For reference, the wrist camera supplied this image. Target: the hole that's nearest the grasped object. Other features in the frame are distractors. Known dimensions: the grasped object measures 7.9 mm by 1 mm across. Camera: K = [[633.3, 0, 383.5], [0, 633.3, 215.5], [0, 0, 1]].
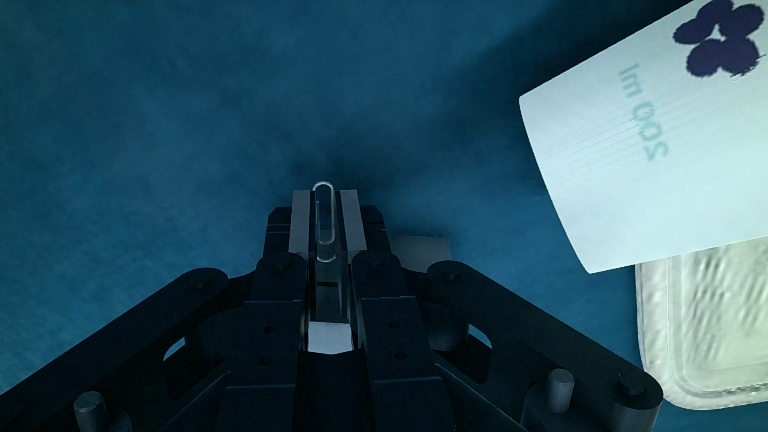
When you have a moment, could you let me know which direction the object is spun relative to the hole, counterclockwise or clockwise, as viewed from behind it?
Counterclockwise
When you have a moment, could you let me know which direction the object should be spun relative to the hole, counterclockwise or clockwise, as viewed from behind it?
Clockwise
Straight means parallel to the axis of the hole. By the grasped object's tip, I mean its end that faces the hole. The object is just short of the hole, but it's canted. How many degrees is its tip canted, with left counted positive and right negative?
-1.7°
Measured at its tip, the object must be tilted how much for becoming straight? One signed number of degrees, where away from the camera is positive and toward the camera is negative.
+11.7°
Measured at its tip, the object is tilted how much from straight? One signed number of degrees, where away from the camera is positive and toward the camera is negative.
-11.7°
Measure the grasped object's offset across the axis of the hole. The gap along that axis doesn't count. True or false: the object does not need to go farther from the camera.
True
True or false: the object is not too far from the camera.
False
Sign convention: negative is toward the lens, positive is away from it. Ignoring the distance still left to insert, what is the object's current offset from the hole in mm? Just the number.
8.0
